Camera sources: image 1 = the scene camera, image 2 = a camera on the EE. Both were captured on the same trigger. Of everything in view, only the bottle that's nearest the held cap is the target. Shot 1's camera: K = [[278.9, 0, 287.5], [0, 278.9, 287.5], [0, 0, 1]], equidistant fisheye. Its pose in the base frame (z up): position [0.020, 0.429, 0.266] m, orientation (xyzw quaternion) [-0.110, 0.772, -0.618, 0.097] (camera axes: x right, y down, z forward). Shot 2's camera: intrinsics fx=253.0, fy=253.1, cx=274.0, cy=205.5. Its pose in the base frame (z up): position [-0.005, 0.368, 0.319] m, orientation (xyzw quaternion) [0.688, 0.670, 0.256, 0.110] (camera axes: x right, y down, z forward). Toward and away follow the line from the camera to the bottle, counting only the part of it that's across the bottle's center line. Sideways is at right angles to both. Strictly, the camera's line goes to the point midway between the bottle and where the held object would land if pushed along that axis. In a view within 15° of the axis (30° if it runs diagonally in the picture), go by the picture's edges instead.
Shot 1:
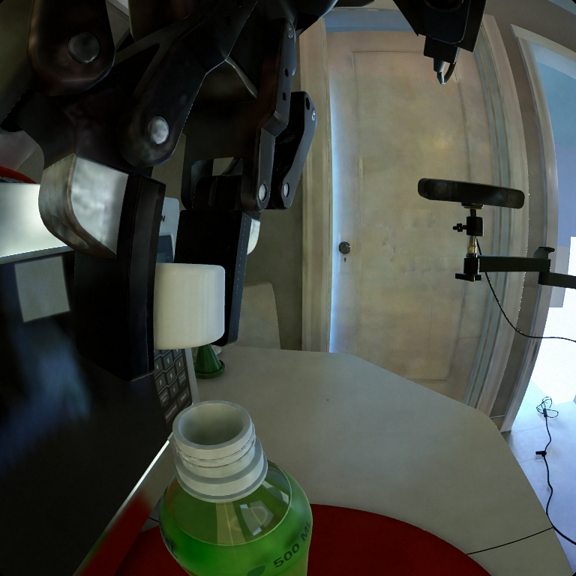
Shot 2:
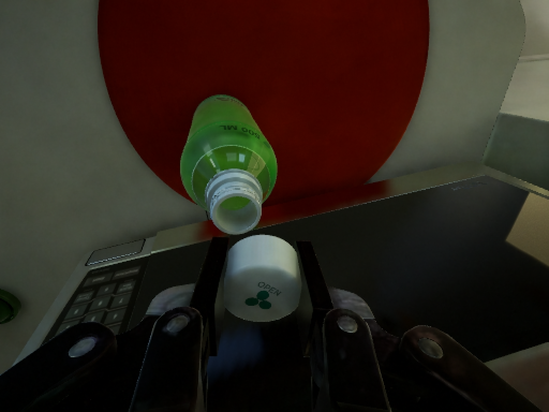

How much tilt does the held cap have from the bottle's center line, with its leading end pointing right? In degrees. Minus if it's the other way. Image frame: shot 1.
-7
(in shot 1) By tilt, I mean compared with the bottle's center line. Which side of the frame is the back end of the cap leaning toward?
Right
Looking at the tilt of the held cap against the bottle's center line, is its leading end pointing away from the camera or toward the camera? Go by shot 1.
toward
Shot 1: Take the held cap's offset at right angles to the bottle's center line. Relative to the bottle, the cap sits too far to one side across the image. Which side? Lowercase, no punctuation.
left
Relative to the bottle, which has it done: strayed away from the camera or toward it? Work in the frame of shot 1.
toward
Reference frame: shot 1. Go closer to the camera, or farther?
Farther.
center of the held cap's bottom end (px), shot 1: (165, 334)
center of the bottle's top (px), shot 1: (211, 422)
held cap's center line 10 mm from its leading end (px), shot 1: (164, 294)
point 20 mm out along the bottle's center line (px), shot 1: (201, 366)
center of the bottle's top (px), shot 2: (237, 214)
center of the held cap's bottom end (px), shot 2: (262, 262)
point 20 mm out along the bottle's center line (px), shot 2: (240, 238)
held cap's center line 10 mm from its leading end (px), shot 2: (261, 281)
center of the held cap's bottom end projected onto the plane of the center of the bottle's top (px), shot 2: (252, 220)
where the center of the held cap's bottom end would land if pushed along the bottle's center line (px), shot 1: (186, 432)
